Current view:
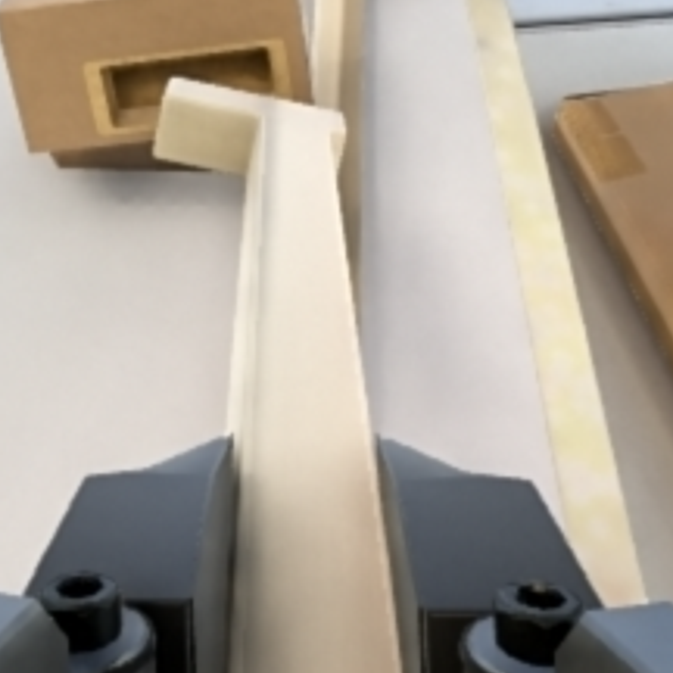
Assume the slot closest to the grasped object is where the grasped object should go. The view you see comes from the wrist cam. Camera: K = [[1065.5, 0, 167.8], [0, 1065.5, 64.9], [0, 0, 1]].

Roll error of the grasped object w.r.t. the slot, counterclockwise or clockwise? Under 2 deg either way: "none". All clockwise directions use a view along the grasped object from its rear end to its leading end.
Clockwise

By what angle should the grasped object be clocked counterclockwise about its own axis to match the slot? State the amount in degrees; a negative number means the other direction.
+20.0

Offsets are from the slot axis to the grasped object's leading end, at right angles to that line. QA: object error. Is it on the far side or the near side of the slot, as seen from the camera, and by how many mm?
Near side, 2.1 mm

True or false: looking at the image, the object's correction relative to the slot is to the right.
False

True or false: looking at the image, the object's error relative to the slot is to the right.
True

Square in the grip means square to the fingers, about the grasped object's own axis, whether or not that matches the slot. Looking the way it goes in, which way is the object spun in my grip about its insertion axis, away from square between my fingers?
Clockwise

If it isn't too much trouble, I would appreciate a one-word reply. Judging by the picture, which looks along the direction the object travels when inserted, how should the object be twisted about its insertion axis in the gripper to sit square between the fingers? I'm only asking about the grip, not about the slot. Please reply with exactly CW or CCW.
CCW

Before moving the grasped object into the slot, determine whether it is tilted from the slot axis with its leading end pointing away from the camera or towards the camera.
Away

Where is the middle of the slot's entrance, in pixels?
[188, 88]

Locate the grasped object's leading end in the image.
[250, 123]

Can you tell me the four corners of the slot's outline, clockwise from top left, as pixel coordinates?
[98, 67], [268, 46], [278, 109], [112, 128]

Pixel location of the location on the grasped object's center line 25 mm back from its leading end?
[246, 159]

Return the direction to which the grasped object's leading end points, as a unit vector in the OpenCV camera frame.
[0.10, -0.26, 0.96]

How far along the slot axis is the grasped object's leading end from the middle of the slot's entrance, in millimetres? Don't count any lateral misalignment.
19.3 mm

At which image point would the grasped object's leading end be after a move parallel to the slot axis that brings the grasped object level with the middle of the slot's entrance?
[252, 90]
